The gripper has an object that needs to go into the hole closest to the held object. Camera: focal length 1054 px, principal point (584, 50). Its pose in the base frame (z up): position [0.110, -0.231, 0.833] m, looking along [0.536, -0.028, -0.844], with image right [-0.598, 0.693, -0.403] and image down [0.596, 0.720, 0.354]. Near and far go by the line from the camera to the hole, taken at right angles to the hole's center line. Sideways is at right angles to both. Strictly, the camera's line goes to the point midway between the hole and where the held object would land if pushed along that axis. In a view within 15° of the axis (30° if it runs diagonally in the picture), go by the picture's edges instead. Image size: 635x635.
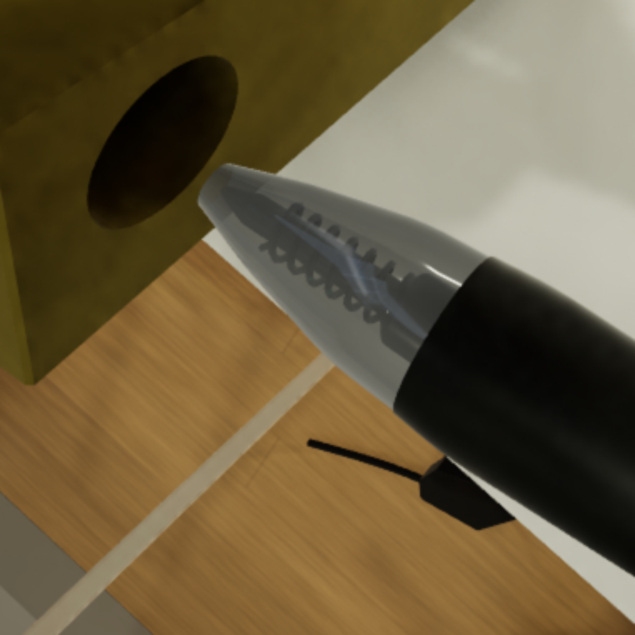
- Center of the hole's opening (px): (167, 142)
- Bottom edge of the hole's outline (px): (102, 227)
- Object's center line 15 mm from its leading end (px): (408, 309)
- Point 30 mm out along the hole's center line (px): (542, 388)
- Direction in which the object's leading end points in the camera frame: [-0.85, -0.49, 0.18]
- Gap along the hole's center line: 5.5 mm
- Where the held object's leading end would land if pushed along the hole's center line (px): (149, 141)
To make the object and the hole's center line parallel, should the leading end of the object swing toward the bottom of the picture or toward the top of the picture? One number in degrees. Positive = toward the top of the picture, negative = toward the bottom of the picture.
0.5
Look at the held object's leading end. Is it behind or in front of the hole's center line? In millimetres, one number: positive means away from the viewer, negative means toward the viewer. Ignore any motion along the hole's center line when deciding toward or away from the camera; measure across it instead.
-2.1
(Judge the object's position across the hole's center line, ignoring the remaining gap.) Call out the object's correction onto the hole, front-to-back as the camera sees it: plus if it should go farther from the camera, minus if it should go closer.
+2.1 mm
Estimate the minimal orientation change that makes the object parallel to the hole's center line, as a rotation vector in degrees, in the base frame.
[1, 0, 1]
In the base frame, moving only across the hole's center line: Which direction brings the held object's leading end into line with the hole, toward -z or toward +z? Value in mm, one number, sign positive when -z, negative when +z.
1.8
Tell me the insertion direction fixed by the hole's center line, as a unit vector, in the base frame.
[0.32, -0.95, 0.00]
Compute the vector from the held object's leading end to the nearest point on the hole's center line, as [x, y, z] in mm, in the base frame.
[1.1, 0.4, -1.8]
